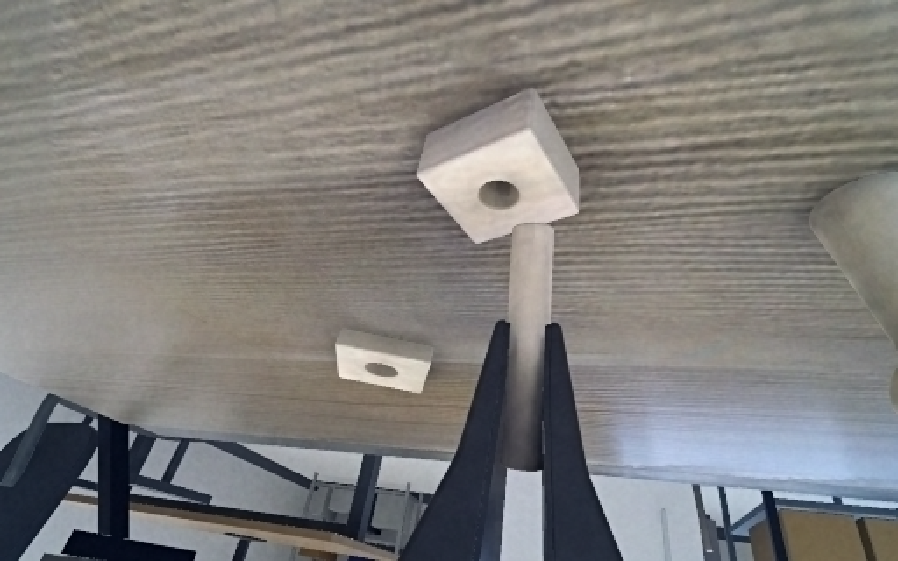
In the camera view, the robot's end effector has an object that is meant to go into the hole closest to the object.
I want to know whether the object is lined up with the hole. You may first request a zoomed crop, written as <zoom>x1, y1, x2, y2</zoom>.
<zoom>420, 110, 710, 400</zoom>
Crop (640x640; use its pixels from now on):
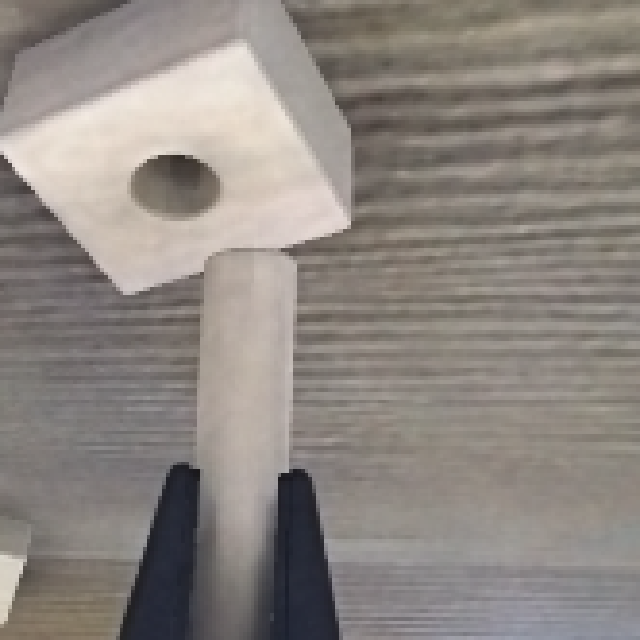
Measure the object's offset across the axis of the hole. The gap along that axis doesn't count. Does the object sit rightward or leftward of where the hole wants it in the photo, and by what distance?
Rightward, 8 mm
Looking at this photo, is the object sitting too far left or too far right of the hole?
It's sitting too far right.
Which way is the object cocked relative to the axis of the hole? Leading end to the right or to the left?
left
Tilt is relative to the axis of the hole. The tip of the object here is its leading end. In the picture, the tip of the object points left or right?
left
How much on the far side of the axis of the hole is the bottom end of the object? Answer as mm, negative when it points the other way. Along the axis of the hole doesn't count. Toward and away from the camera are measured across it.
-5
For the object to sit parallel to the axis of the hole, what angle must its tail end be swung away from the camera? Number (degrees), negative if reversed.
-25
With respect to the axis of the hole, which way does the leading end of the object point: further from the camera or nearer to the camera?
nearer
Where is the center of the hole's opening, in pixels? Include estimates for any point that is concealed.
(174, 190)
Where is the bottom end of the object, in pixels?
(250, 258)
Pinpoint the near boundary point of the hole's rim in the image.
(176, 157)
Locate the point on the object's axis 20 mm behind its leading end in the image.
(242, 464)
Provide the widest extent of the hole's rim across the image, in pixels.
89 px
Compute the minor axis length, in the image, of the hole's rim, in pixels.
63 px
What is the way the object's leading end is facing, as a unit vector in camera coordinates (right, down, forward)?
[0.06, -0.99, 0.15]
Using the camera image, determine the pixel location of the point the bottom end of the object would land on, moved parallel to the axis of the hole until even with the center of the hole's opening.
(256, 159)
